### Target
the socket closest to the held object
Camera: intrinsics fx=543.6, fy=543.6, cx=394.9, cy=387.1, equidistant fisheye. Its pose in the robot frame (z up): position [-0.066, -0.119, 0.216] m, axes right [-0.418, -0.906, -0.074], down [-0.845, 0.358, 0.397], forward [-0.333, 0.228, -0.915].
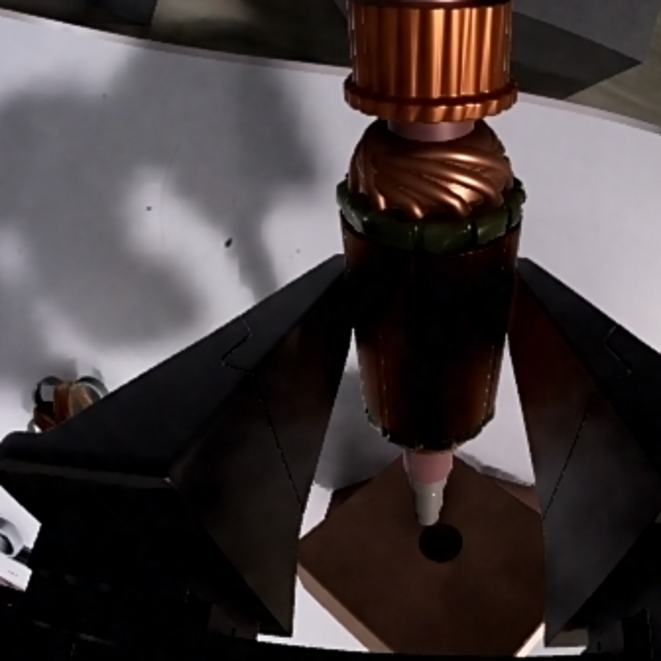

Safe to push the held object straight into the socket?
No. Tilt the held object's tail end 4.5° further from the camera, pivoting on its leading end. Move the held object 4.7 mm to the right and 8.4 mm nearer to the camera. Then guide it straight in.

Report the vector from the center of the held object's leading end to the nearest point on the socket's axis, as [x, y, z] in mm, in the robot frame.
[-4.7, -3.2, 7.7]

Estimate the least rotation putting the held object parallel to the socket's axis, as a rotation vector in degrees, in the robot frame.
[1, 4, 1]

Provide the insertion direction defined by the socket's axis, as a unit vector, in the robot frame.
[-0.86, 0.36, -0.37]

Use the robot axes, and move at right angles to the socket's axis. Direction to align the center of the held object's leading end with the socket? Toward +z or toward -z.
+z
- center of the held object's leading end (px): [426, 516]
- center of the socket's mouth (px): [440, 542]
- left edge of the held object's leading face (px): [415, 516]
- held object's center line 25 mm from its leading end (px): [427, 478]
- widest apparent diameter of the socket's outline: 44 px
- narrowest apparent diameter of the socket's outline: 38 px
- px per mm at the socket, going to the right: 3.0
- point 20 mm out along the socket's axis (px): [441, 510]
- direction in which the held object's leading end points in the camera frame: [0.04, 0.65, 0.76]
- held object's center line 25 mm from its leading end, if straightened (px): [426, 472]
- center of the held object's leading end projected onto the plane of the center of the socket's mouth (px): [426, 520]
